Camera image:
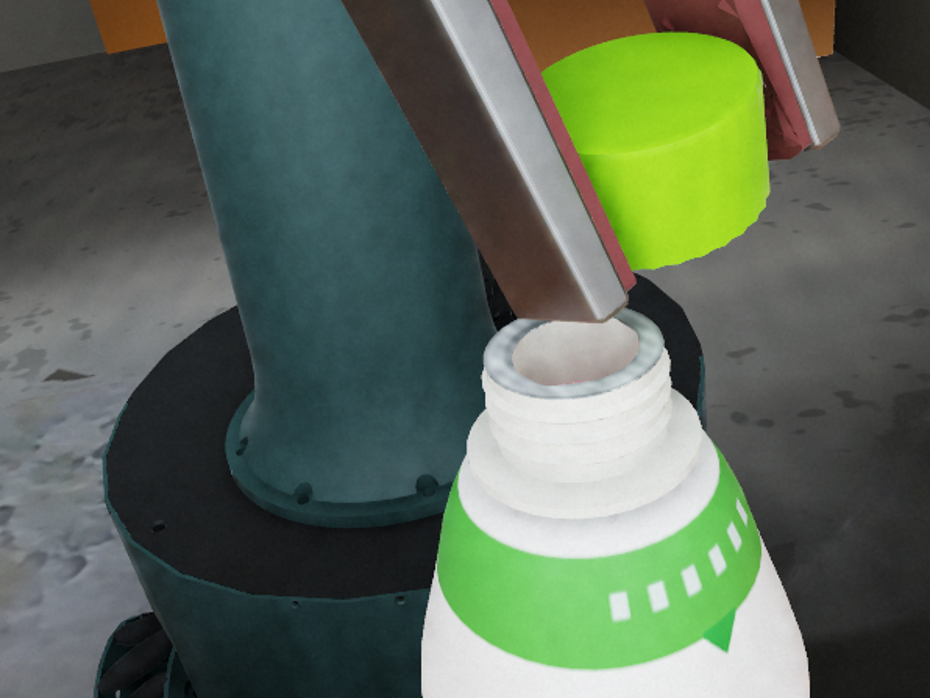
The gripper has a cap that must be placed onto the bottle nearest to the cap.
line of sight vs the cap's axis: 57°
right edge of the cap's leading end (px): (768, 177)
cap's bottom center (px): (646, 198)
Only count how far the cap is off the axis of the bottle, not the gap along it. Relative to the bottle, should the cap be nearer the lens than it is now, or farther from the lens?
Nearer
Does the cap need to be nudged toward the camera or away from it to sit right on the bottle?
Toward it
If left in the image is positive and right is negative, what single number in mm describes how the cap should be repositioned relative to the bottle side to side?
+11.7 mm
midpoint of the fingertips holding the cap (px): (678, 220)
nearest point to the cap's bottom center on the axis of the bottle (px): (558, 230)
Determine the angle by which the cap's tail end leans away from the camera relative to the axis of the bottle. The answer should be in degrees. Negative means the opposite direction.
-9
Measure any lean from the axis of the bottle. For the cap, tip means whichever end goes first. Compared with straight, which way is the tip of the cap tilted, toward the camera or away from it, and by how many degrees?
Away from the camera, 9°
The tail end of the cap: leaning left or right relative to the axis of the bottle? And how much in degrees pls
left, 4°
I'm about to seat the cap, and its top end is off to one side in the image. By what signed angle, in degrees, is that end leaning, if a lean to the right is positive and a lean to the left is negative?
-4°
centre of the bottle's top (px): (572, 347)
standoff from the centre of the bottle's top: 1.80 cm
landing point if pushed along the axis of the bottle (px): (653, 315)
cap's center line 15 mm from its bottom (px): (633, 96)
